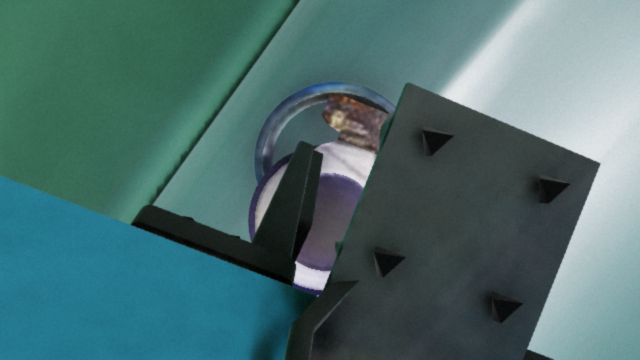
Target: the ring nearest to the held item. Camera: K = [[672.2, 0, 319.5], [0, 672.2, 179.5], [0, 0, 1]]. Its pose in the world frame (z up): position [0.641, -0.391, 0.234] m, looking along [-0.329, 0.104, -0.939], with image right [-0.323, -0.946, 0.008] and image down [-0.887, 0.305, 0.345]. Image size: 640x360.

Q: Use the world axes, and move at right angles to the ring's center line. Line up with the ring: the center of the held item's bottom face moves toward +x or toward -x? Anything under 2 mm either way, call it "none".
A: +x
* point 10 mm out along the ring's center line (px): [337, 177]
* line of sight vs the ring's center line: 19.1 deg
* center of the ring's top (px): [336, 165]
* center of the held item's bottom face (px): [335, 198]
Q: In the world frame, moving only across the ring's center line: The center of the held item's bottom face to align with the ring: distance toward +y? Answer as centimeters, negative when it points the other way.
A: -0.18
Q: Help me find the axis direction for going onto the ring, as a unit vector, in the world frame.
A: [0.00, 0.00, -1.00]
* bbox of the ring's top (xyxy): [254, 85, 416, 239]
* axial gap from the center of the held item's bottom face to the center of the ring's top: 1.58 cm
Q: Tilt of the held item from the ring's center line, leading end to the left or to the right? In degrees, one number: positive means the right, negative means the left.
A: -1.2
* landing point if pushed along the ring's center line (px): [334, 178]
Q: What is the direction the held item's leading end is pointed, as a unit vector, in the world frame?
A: [-0.12, 0.05, -0.99]
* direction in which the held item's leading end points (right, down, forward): [-0.02, -0.22, 0.98]
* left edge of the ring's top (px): [253, 172]
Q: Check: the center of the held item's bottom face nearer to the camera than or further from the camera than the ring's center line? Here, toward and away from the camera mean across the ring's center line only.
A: further
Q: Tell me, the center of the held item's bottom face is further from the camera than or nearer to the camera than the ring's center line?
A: further
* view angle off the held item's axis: 14.4 deg
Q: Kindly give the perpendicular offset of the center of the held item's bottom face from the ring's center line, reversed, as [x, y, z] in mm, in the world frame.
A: [3.8, -1.8, 0.0]
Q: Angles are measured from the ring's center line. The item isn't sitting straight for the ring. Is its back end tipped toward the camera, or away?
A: Toward
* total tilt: 7.5 deg
